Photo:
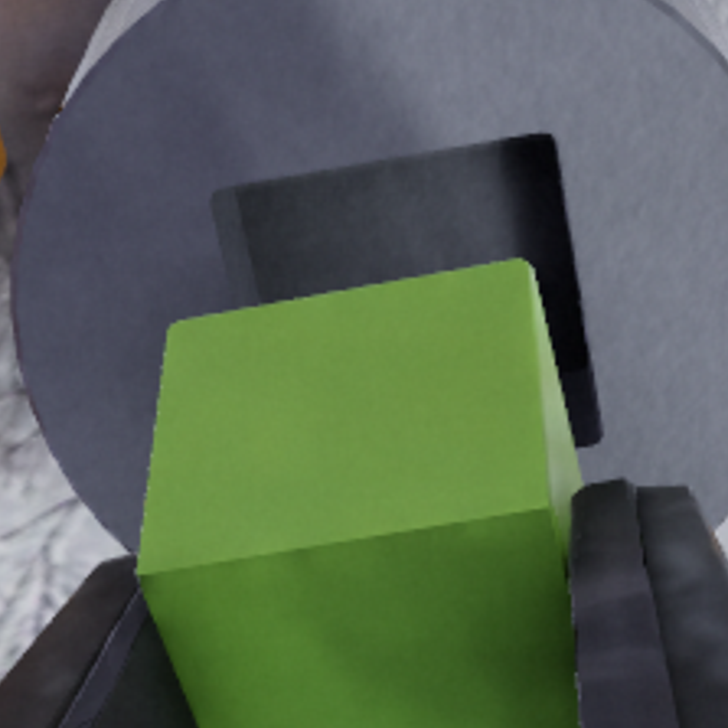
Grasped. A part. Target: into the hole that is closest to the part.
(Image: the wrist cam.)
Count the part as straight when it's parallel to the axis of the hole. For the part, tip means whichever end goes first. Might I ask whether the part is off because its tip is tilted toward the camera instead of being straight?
Yes

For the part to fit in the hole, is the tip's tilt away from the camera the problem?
No

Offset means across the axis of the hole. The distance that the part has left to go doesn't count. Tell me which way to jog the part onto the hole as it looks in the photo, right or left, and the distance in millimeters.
Right, 1.8 millimeters

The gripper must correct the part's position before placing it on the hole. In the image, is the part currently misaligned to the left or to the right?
To the left

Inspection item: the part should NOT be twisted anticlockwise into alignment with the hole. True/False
True

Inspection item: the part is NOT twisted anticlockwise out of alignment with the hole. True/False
False

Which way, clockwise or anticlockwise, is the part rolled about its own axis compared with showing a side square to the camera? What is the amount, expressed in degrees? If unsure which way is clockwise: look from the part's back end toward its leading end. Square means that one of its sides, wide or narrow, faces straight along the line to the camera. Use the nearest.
Anticlockwise, 13 deg

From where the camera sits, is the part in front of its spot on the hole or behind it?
in front

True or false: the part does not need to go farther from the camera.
False

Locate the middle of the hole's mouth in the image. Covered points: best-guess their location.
(411, 320)

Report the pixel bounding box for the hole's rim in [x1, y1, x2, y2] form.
[206, 129, 605, 497]

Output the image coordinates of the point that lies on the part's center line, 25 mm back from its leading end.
(386, 688)

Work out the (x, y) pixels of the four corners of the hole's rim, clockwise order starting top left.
(206, 190), (554, 129), (605, 443), (278, 497)

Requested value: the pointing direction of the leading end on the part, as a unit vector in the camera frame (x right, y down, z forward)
[0.00, -0.62, 0.78]

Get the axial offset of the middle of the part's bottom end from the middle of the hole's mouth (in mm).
23.5 mm

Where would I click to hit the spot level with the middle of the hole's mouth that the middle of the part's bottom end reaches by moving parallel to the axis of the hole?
(388, 295)
